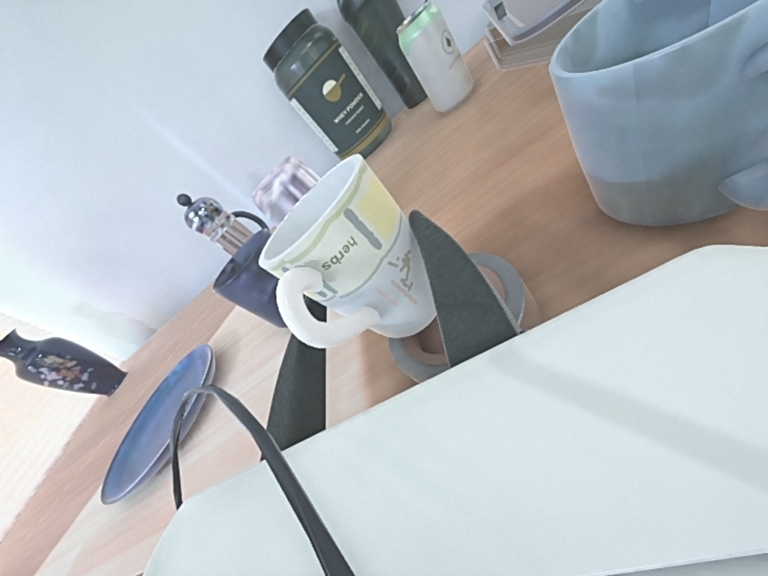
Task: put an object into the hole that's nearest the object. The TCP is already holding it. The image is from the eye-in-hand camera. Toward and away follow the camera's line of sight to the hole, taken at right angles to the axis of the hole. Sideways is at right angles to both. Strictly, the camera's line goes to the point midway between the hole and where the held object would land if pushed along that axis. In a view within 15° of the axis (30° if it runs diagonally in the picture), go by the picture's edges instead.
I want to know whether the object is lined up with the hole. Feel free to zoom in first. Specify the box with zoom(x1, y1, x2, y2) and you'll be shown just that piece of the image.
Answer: zoom(250, 110, 580, 440)
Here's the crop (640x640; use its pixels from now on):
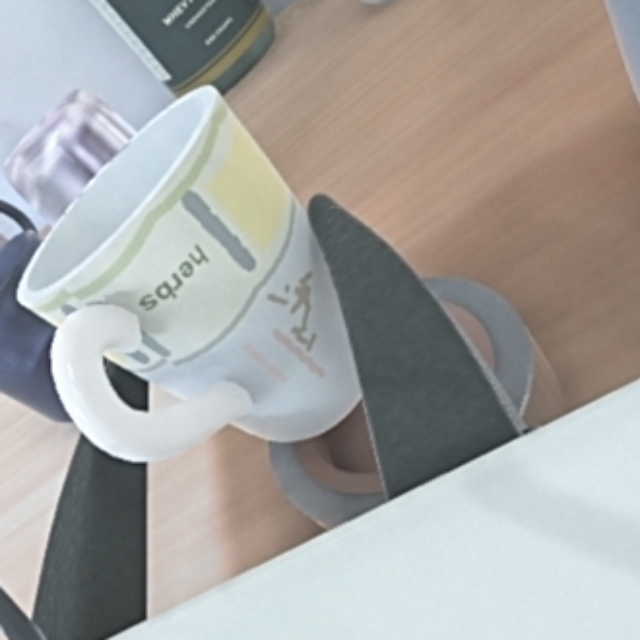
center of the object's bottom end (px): (316, 379)
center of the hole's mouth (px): (381, 388)
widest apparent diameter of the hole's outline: 188 px
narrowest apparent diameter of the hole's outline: 135 px
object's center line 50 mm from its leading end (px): (213, 285)
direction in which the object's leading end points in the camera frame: [0.64, 0.57, 0.51]
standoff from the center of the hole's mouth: 4.4 mm
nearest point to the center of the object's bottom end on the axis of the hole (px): (373, 380)
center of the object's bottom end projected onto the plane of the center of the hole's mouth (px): (323, 386)
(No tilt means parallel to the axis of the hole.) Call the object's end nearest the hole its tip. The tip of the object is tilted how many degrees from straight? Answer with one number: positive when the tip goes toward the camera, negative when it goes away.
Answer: +2°
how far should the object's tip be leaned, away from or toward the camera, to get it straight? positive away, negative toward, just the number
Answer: +2°
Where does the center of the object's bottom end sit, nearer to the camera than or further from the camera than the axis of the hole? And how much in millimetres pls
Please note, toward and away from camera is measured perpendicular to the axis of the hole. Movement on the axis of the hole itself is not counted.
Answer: further, 19.2 mm
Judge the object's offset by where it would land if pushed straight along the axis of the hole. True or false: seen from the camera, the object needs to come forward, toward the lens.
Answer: True
